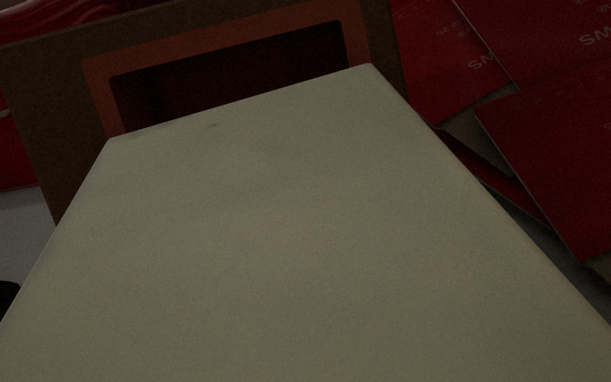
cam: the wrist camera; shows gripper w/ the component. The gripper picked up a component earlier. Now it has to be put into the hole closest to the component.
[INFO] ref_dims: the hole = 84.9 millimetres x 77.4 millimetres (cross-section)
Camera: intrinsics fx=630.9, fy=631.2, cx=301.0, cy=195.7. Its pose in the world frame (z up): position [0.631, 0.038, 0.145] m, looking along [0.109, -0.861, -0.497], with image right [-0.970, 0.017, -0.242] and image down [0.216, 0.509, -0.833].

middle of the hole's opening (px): (256, 173)
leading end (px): (280, 228)
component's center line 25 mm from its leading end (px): (285, 271)
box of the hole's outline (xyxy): [106, 18, 393, 304]
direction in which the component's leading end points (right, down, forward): [-0.09, -0.40, 0.91]
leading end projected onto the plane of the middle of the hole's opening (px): (285, 198)
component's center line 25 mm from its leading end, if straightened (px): (274, 264)

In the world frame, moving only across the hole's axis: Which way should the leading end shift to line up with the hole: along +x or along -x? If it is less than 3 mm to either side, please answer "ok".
+x

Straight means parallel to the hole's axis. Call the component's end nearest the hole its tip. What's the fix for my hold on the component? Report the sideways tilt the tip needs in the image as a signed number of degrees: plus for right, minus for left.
7.9°

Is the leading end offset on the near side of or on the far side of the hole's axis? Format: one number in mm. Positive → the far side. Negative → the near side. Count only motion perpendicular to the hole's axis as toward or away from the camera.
6.2

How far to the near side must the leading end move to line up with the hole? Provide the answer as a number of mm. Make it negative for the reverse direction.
6.2

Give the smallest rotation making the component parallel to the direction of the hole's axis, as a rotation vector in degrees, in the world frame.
[6, 1, -6]

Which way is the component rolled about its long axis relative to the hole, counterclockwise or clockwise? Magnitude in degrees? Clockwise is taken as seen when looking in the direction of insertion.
1.6° counterclockwise

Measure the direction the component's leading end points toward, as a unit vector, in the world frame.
[0.10, -0.99, -0.10]

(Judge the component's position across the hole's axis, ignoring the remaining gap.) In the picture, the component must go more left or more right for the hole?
More left

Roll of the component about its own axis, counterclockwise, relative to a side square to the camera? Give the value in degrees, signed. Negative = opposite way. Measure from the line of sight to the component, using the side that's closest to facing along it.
9.3

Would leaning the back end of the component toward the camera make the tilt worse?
No

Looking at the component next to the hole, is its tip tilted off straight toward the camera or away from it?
Its tip is tilted off toward the camera.

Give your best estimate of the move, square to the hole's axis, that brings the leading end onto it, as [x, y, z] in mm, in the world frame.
[7.4, -2.2, 10.8]
